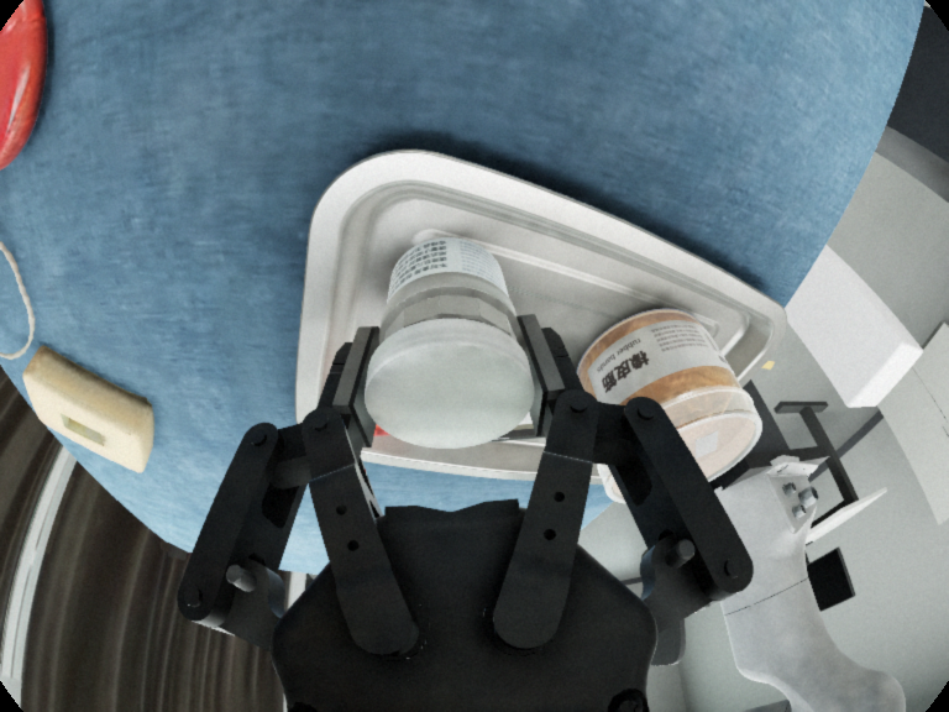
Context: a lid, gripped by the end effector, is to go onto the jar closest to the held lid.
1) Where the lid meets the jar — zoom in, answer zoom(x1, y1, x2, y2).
zoom(290, 240, 590, 540)
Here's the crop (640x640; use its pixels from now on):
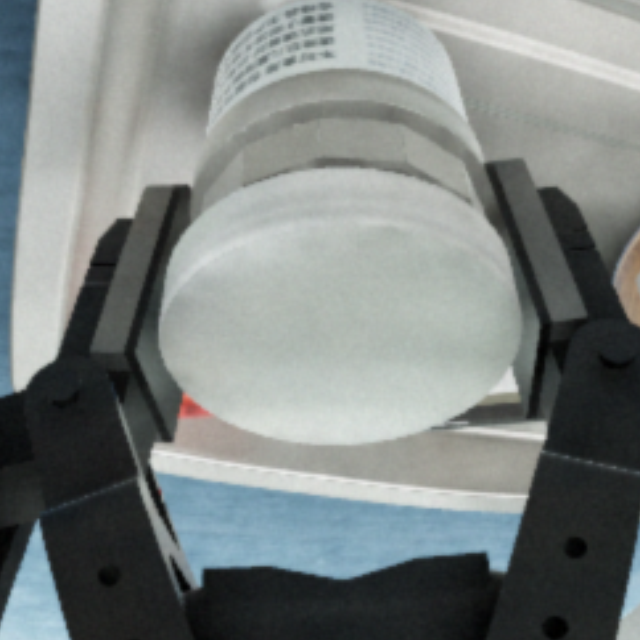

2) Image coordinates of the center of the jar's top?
(344, 271)

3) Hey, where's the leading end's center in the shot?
(339, 297)

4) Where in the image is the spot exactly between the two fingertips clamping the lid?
(338, 223)

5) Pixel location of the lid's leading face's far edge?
(345, 393)

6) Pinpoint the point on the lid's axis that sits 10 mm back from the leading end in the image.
(341, 350)

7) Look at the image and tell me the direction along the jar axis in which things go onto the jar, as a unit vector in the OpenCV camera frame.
[-0.08, -0.71, 0.69]

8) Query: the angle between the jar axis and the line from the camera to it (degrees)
47 degrees

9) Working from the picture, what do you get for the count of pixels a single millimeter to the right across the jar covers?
6.4

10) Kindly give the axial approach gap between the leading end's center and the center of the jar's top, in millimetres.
5 mm

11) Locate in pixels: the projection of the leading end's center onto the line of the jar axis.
(345, 297)

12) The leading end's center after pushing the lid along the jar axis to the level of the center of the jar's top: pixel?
(338, 271)

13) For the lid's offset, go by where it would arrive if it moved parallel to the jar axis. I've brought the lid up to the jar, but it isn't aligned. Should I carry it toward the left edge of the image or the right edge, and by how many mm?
The right edge, 1 mm

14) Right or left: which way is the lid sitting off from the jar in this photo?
left
